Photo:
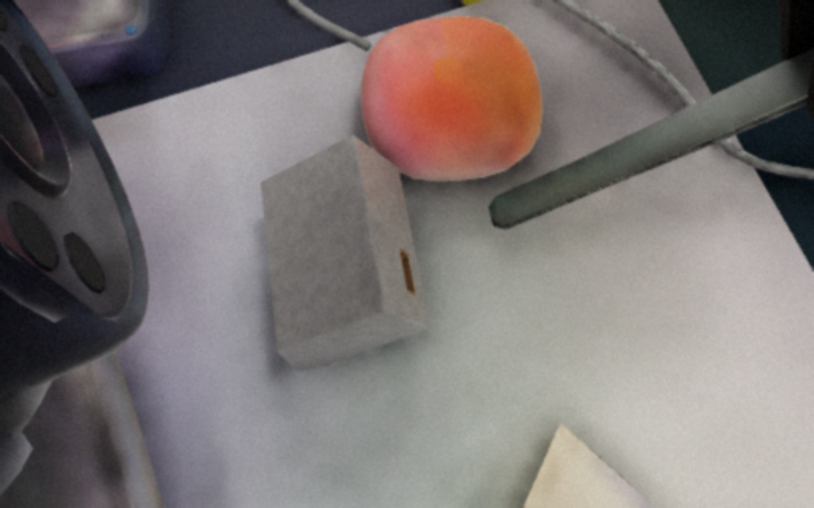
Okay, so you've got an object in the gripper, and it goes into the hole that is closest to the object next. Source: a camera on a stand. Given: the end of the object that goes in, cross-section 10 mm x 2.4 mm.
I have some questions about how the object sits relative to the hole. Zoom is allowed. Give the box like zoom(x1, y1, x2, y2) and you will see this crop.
zoom(360, 120, 640, 400)
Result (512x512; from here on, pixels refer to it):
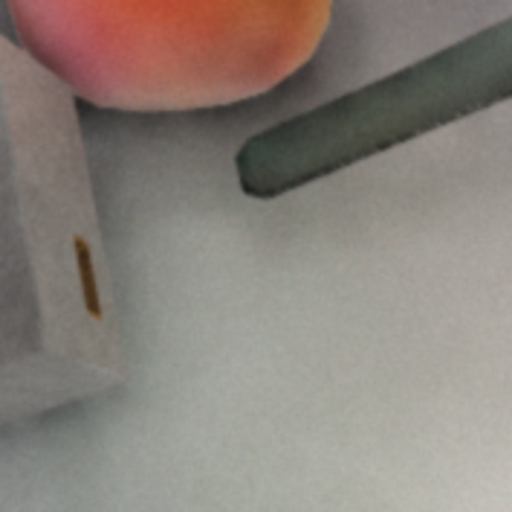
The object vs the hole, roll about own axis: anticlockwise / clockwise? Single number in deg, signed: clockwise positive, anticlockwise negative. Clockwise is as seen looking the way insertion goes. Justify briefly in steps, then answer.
Across its leading end, its midline runs from (235, 152) to (247, 200)
Matched to the hole, that would run from (234, 150) to (248, 201)
So it's rolled about 7° clockwise
Final answer: 7
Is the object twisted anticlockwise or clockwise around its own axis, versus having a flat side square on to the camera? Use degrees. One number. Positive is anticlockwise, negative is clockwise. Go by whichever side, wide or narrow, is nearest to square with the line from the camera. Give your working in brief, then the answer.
Across its leading end, its midline runs from (235, 152) to (247, 200)
Square to the camera, that would run from (229, 149) to (253, 203)
So it's rolled about 35° clockwise
Final answer: -35
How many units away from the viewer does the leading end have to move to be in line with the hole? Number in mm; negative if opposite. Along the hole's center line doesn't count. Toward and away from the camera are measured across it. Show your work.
Leading end at (241, 176), hole at (87, 276)
Gap along the axis ≈ 27.7 mm
Pushed straight in, it lands at (78, 244)
Its miss has a component of 3.7 px away from the viewer
Scale that way ≈ 2.75 px/mm
Offset = 3.7 / 2.75 = 1.3 mm
Final answer: -1.3
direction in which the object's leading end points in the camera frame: [-0.84, 0.37, 0.39]
